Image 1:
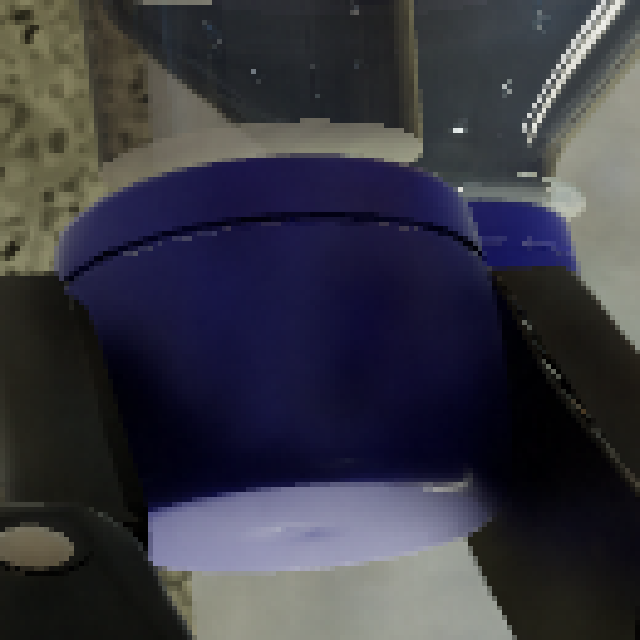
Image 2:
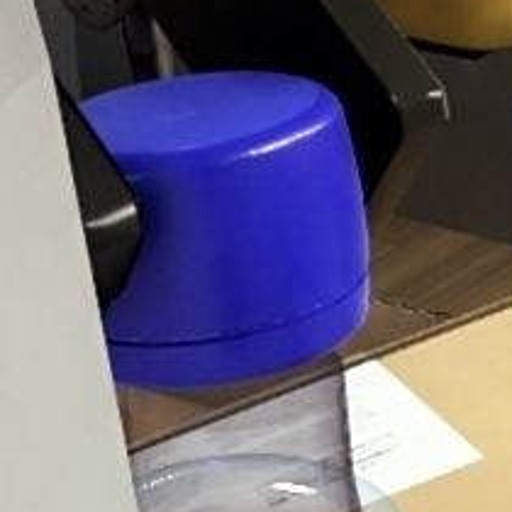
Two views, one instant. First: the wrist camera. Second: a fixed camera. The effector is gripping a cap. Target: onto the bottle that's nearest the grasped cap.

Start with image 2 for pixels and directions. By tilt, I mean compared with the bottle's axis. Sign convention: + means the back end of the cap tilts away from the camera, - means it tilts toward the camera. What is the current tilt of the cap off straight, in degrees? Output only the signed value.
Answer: +6

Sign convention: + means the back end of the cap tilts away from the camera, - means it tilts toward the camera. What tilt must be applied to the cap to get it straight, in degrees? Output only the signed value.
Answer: -6

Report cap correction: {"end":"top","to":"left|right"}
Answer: {"end":"top","to":"right"}

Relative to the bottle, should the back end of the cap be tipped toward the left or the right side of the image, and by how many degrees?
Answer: Toward the right side, 5 degrees
